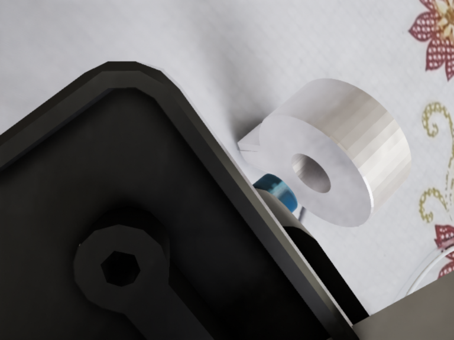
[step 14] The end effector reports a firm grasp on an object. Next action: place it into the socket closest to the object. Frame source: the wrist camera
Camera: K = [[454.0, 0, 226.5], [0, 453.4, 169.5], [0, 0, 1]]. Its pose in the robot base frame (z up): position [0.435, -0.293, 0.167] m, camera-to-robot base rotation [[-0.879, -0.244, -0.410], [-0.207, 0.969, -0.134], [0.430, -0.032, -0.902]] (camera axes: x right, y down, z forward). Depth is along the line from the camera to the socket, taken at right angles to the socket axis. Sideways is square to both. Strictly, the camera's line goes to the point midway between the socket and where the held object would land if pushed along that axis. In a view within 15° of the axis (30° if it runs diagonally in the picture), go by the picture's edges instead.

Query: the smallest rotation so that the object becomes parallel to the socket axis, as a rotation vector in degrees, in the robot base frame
[2, -1, 0]
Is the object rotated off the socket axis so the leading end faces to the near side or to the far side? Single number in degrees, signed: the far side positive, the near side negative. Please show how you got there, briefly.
If it were straight, the object would be seen about 66° from end-on
It's seen about 68° from end-on
Its back end leans 68 - 66 = 2° to the far side, so its leading end points to the near side
=> -2
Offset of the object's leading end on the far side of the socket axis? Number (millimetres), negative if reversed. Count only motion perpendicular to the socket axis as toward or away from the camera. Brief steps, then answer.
Leading end at [280, 191], socket at [310, 173]
Gap along the axis ≈ 15.2 mm
Pushed straight in, it lands at [311, 162]
Its miss has a component of 8.4 px to the near side
Scale that way ≈ 1.45 px/mm
Offset = 8.4 / 1.45 = 5.8 mm
=> -5.8
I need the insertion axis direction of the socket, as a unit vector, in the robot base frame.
[-0.62, -0.78, 0.00]
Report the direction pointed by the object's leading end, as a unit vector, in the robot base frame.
[-0.62, -0.79, 0.04]
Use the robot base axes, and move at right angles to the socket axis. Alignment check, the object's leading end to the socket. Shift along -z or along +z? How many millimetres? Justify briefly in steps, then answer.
Move toward the bottom of the picture ≈ 2.4 mm, along [-0.73, 0.57, 0.38]
Move to the far side ≈ 5.7 mm, along [-0.30, 0.24, -0.92]
z: 2.4 × 0.38 + 5.7 × -0.92 = -4.3 mm
=> -z, 4.3 mm
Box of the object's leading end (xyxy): [264, 173, 298, 209]
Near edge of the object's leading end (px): [287, 184]
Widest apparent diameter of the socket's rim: 50 px
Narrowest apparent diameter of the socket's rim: 24 px
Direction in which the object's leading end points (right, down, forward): [0.72, -0.61, 0.33]
